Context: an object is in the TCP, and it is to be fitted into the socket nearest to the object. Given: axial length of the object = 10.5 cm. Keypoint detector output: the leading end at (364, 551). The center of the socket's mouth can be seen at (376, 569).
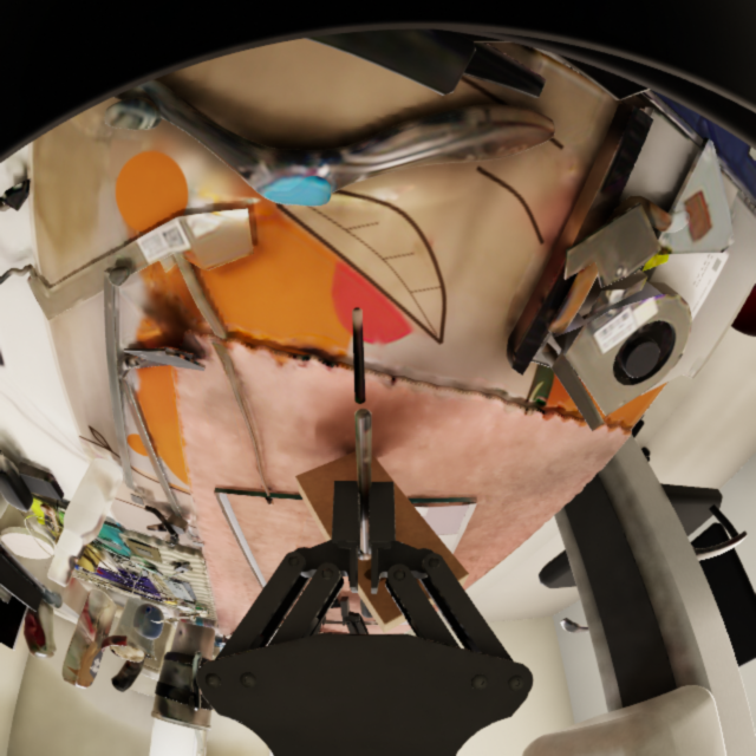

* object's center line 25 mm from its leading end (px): (363, 519)
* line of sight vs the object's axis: 28°
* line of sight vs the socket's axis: 24°
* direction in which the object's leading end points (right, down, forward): [-0.01, 0.81, 0.59]
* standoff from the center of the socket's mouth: 27.5 mm
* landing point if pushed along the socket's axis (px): (366, 576)
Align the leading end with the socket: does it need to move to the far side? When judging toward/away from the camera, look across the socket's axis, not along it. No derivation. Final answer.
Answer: yes
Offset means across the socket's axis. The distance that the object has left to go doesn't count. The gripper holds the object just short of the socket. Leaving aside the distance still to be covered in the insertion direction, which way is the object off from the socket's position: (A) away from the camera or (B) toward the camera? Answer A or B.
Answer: B
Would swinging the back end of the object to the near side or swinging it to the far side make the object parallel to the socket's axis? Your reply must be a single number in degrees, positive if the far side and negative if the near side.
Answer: -2
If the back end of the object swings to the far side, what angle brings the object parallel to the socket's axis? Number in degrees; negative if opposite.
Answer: -2
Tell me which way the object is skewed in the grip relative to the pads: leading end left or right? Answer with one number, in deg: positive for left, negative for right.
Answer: 0
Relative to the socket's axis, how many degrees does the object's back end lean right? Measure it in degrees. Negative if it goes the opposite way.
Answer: 0
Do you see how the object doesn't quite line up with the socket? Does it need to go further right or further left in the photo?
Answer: It needs to go further right.
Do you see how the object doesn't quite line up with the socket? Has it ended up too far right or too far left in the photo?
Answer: It's ended up too far left.
